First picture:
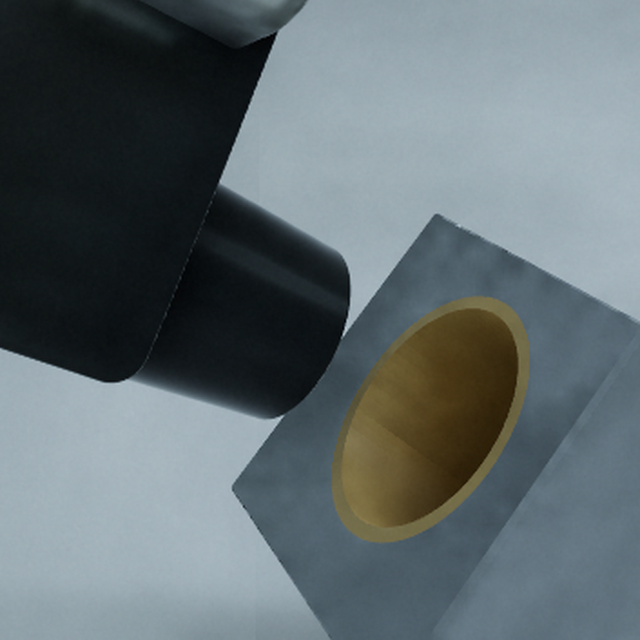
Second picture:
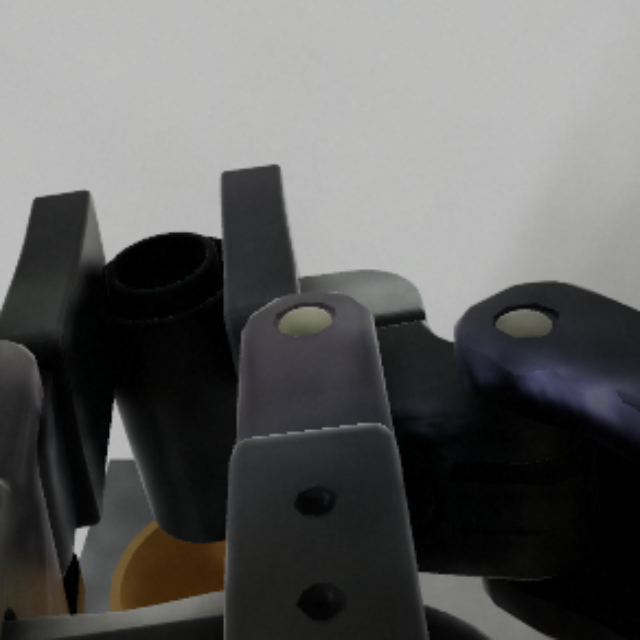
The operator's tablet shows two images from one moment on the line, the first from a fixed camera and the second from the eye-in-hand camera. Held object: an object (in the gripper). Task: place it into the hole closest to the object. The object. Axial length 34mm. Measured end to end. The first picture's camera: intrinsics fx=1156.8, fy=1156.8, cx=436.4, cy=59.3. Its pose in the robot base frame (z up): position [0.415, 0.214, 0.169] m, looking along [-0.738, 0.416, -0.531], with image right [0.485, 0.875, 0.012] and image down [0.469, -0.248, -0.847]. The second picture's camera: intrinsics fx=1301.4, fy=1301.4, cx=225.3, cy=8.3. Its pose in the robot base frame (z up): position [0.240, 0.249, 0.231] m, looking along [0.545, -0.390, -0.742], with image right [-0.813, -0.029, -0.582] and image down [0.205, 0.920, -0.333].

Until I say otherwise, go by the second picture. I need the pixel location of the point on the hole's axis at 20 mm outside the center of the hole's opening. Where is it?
(171, 472)

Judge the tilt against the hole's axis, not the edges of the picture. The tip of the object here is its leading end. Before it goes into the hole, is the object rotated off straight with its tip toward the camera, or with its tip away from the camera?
It's rotated with its tip toward the camera.

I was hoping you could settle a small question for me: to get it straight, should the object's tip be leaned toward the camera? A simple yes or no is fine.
No

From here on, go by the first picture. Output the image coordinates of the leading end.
(297, 331)

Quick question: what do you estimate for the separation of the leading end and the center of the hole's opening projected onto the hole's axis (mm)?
14.1 mm

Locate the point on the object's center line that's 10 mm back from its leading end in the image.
(207, 293)

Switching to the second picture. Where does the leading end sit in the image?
(217, 497)

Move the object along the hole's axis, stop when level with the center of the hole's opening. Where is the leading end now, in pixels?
(237, 571)

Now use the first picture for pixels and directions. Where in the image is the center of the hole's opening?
(426, 411)

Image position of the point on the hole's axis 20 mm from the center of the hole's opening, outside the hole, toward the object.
(276, 301)

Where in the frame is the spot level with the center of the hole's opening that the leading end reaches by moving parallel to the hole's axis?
(398, 405)

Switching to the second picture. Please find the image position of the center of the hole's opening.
(202, 579)
